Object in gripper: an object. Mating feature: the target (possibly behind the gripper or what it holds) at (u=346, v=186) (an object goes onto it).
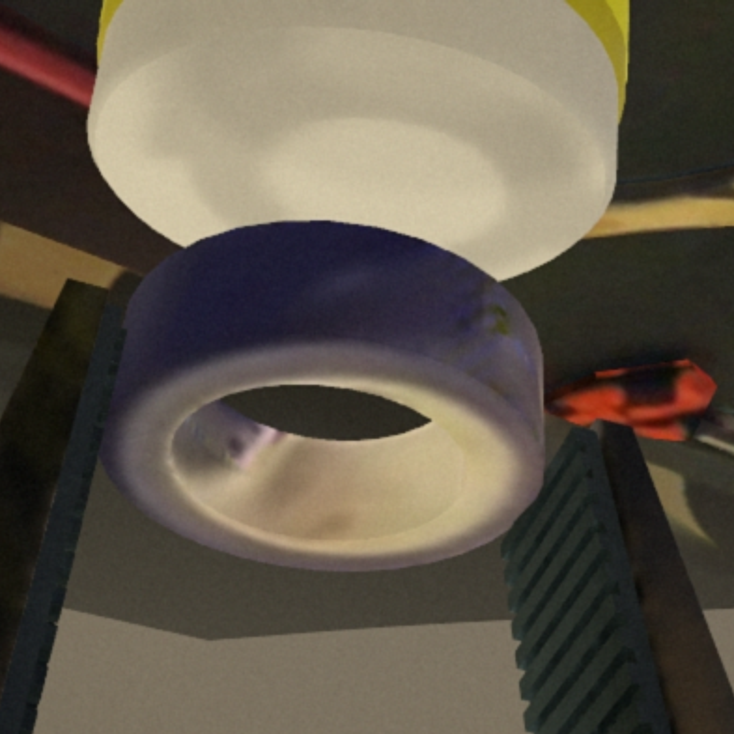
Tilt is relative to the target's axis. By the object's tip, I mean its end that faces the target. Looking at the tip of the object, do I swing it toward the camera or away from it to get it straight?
Toward
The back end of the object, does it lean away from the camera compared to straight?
No
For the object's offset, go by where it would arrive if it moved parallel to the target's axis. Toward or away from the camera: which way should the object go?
Away from the camera
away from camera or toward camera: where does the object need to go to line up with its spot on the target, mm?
away from camera, 6.2 mm
